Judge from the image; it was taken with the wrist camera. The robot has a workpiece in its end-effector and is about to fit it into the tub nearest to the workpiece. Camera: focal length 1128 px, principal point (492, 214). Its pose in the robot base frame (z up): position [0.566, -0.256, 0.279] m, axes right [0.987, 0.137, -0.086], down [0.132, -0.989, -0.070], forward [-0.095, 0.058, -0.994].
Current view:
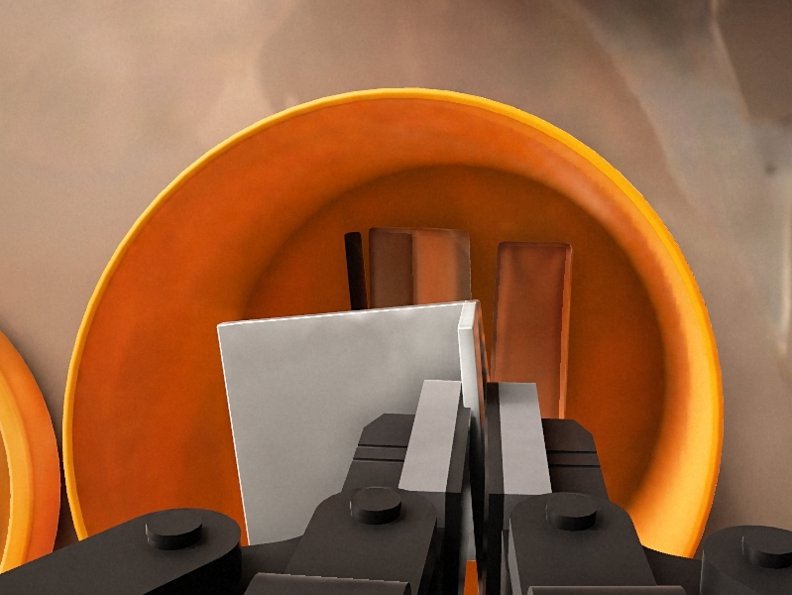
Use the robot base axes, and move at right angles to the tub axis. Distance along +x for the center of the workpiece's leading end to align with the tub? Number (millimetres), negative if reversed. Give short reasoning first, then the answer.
Move right ≈ 0.6 mm, along [0.99, 0.14, 0.00]
Move toward the bottom of the picture ≈ -1.0 mm, along [0.14, -0.99, 0.00]
x: 0.6 × 0.99 + -1.0 × 0.14 = 0.5 mm
Answer: +0.5
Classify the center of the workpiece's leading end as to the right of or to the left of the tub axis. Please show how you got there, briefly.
Leading end at (364, 438), tub at (389, 419)
Gap along the axis ≈ 17.9 mm
Pushed straight in, it lands at (385, 425)
Its miss has a component of 3.6 px left
Scale that way ≈ 5.8 px/mm
Offset = 3.6 / 5.8 = 0.6 mm
Answer: left
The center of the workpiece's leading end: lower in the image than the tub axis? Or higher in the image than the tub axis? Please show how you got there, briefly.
Leading end at (364, 438), tub at (389, 419)
Gap along the axis ≈ 17.9 mm
Pushed straight in, it lands at (385, 425)
Its miss has a component of 6.1 px toward the bottom of the picture
Scale that way ≈ 5.94 px/mm
Offset = 6.1 / 5.94 = 1.0 mm
Answer: lower
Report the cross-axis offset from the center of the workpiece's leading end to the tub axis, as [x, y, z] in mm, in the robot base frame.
[0.5, 1.1, 0.0]
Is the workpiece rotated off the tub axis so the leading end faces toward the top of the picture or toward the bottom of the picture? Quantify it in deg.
4 degrees up
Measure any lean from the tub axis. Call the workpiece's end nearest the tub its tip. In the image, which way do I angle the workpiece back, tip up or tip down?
Tip down
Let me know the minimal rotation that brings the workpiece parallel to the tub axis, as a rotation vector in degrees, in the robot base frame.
[-3, -5, 0]
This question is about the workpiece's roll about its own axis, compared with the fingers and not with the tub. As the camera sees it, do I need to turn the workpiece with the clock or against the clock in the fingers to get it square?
with
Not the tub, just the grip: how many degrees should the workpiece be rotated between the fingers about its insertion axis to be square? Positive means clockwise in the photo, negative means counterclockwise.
9°
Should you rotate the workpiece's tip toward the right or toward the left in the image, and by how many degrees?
Toward the right, 4°
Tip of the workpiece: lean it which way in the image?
Right
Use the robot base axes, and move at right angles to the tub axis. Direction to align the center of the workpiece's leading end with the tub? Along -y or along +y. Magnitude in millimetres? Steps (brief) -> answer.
Move right ≈ 0.6 mm, along [0.99, 0.14, 0.00]
Move toward the bottom of the picture ≈ -1.0 mm, along [0.14, -0.99, 0.00]
y: 0.6 × 0.14 + -1.0 × -0.99 = 1.1 mm
Answer: 1.1 mm +y
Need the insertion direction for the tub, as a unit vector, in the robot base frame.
[0.00, 0.00, -1.00]
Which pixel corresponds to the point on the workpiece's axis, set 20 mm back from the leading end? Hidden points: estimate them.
(346, 466)
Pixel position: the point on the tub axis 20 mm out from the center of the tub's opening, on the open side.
(366, 433)
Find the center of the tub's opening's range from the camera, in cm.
19.6 cm
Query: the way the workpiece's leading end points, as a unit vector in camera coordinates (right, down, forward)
[0.01, 0.00, 1.00]
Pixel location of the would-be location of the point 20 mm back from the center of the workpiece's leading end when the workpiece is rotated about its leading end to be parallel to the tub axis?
(335, 456)
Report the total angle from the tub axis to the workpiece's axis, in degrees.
6
